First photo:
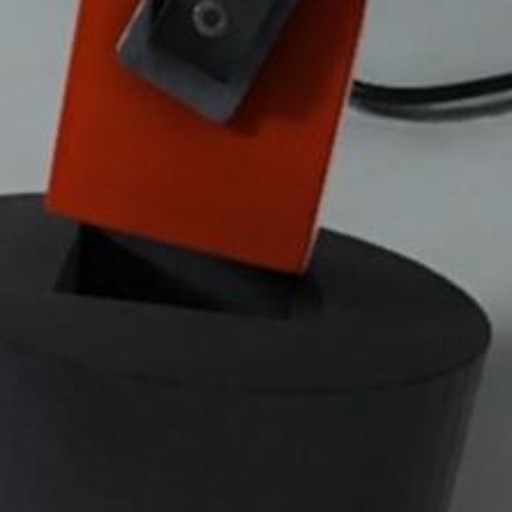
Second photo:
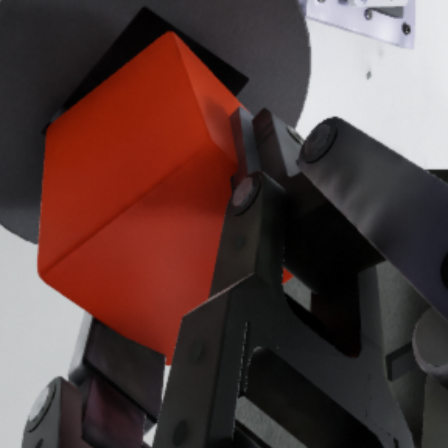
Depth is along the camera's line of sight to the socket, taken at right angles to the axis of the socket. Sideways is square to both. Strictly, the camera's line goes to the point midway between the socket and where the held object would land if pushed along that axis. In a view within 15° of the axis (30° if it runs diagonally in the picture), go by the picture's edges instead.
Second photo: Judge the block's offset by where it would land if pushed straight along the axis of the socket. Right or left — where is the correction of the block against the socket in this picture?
Right
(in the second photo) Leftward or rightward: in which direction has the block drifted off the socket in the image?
Leftward
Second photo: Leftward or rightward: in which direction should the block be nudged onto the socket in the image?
Rightward
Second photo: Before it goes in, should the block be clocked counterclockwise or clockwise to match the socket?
counterclockwise
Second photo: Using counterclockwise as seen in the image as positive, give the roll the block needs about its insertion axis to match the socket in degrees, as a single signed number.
10
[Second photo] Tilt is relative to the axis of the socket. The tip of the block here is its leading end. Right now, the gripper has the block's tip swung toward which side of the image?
Right
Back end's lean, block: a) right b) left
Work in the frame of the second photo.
b
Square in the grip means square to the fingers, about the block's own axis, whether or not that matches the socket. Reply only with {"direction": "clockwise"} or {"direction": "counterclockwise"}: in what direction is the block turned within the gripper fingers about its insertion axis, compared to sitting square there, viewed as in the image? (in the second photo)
{"direction": "clockwise"}
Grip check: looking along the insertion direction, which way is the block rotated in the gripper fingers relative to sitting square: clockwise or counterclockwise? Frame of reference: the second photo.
Clockwise
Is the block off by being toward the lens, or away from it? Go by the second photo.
Away from the lens, 2.0 mm.
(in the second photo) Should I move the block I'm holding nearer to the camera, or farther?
I should move it nearer.
